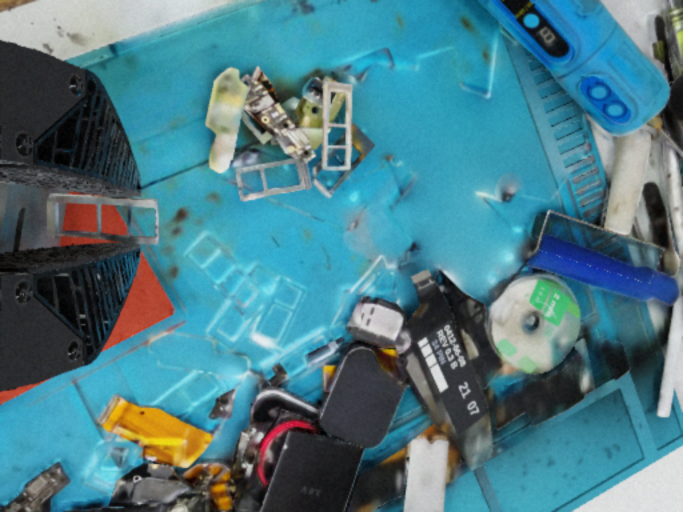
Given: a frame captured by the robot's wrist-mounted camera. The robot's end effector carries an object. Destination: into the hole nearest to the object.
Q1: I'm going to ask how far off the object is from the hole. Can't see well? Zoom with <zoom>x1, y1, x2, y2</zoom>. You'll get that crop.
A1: <zoom>0, 90, 250, 340</zoom>
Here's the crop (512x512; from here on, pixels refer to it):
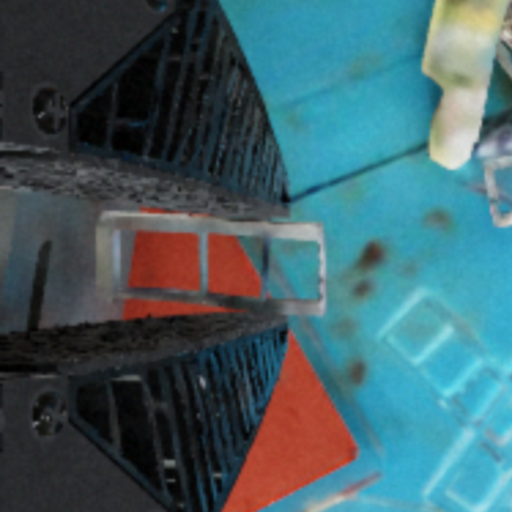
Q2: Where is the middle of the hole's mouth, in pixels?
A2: [36, 302]
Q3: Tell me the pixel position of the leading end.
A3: [98, 254]
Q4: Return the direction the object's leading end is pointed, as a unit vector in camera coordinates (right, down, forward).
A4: [-1.00, -0.07, 0.07]
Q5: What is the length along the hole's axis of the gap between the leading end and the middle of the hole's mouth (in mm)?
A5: 5.6 mm
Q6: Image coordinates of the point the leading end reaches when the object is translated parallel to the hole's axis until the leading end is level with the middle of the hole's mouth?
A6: [59, 248]
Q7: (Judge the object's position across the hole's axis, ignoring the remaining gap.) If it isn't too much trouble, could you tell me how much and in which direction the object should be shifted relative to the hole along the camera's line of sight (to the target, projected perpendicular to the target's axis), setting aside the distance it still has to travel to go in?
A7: 7.5 mm toward the camera
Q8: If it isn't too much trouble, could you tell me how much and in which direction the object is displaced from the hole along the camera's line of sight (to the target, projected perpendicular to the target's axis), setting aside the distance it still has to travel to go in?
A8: 7.5 mm away from the camera
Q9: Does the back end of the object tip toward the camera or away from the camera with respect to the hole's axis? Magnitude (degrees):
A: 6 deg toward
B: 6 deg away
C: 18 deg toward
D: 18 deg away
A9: C
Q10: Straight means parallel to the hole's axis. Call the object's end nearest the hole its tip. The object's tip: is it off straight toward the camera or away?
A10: Away, by 18°.
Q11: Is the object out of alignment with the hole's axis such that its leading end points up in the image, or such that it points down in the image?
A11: down
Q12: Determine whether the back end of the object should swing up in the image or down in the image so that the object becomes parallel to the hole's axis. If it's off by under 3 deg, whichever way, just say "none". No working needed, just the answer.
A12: down
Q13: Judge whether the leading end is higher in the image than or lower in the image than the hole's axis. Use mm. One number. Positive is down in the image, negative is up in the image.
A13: -8.7
